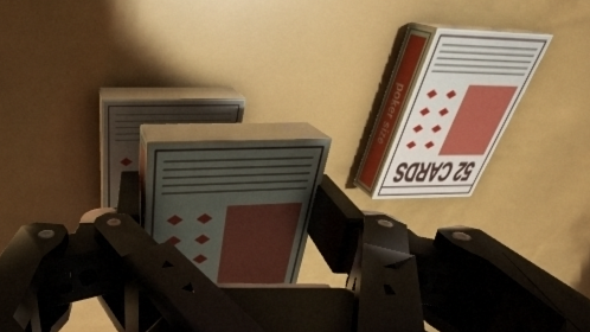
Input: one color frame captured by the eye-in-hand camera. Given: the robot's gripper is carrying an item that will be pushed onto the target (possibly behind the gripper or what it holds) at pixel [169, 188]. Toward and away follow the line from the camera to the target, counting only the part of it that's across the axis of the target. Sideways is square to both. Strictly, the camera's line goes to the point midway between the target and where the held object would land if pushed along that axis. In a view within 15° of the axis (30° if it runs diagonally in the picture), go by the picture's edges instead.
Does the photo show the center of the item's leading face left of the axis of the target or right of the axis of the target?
Right

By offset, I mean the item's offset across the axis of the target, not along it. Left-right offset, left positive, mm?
-11.5 mm

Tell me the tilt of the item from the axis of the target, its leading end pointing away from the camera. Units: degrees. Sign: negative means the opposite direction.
3

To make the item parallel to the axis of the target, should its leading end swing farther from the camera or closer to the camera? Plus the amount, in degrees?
3° closer

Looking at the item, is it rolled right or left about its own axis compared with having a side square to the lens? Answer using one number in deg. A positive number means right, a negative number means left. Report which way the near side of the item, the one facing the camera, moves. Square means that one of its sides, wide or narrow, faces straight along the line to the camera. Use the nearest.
29
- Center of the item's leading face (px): [214, 225]
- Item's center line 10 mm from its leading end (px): [221, 238]
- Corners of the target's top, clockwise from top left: [100, 98], [247, 97], [221, 256], [103, 264]
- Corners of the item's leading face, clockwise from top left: [139, 123], [308, 121], [269, 300], [135, 312]
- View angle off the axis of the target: 32°
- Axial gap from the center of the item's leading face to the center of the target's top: 35.3 mm
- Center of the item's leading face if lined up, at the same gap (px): [186, 230]
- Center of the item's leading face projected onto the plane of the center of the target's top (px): [193, 184]
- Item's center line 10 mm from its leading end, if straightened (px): [221, 239]
